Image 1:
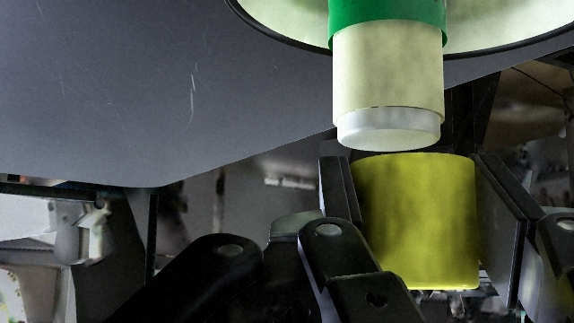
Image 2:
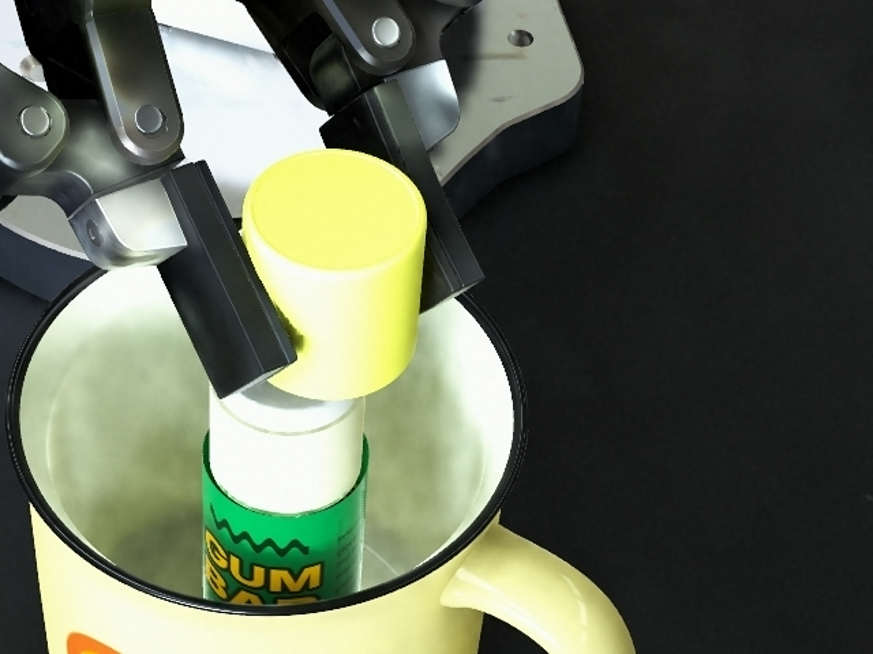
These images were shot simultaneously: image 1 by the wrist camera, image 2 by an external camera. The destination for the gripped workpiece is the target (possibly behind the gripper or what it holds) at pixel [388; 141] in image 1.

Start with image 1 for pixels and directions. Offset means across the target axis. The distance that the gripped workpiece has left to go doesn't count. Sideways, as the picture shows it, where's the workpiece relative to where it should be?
Too far right

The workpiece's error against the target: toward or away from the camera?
Away

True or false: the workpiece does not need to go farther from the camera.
True
